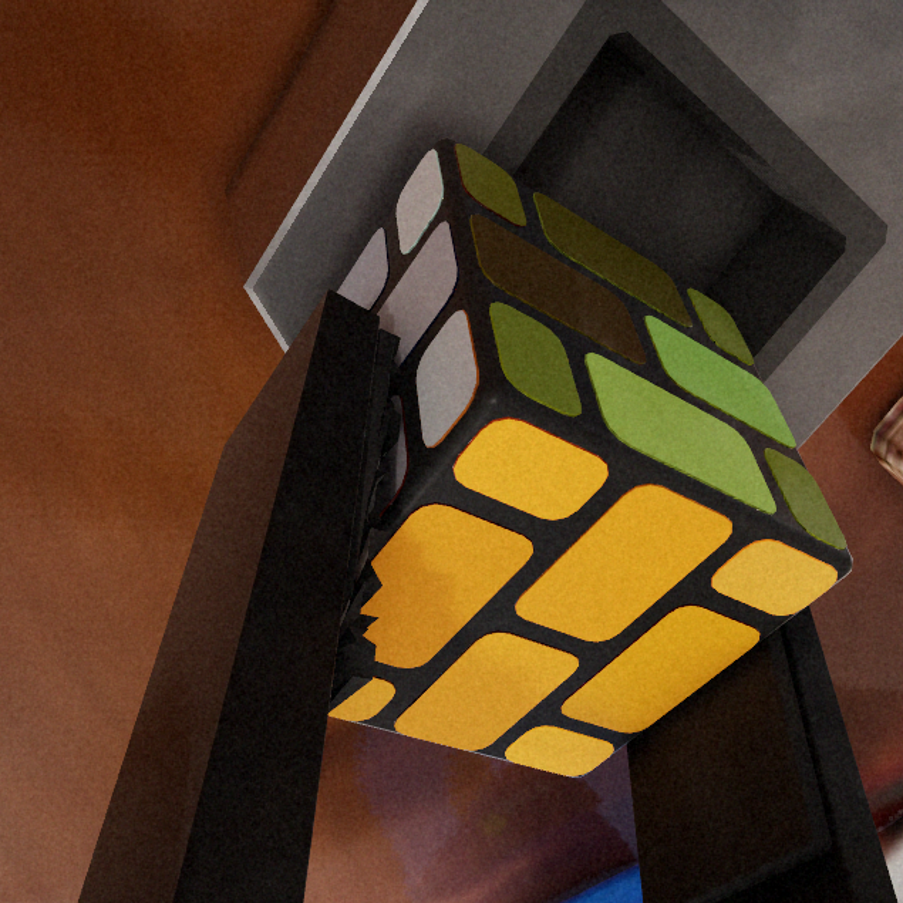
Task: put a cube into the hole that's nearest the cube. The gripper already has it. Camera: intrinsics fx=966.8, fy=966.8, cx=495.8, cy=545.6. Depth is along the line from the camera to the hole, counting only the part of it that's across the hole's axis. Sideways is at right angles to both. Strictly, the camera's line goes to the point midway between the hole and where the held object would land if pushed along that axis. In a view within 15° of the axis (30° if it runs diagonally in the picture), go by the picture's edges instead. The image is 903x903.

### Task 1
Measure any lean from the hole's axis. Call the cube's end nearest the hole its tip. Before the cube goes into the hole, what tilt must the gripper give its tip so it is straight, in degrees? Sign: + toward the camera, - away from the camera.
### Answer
-3°

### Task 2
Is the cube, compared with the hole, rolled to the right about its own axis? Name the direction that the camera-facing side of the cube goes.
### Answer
No

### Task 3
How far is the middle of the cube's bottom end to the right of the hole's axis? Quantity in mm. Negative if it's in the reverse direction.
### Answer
-23

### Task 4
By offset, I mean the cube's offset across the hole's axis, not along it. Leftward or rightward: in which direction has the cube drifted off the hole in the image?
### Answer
Leftward

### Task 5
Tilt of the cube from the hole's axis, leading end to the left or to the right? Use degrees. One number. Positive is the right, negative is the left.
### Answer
13

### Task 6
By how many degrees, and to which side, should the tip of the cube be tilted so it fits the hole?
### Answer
13° to the left
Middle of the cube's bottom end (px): (491, 363)
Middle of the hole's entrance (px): (628, 297)
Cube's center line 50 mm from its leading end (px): (544, 618)
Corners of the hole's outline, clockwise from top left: (618, 22), (852, 242), (636, 495), (388, 355)
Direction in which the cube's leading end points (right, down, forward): [-0.13, -0.73, 0.67]
